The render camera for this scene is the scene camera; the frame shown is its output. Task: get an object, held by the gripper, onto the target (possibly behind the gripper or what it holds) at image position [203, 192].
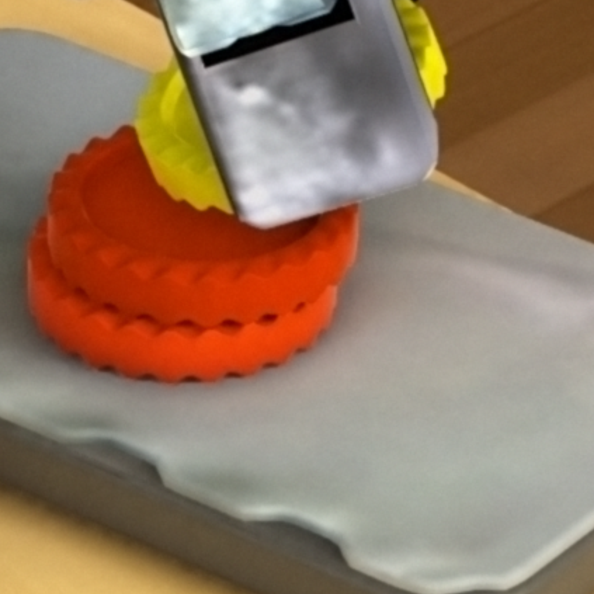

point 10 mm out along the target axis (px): (204,109)
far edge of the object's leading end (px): (299,38)
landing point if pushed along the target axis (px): (298,188)
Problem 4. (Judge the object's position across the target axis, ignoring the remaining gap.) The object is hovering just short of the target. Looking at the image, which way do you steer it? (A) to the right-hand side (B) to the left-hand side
B
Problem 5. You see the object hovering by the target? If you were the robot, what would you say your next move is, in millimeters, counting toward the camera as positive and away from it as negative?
+1.3 mm
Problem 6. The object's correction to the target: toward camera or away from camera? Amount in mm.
Toward camera, 1.3 mm.
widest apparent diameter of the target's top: 309 px
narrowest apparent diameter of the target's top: 164 px
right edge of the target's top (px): (359,195)
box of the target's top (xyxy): [48, 112, 357, 276]
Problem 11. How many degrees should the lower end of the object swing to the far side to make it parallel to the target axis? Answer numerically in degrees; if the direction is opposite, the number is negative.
-1
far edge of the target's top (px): (206,111)
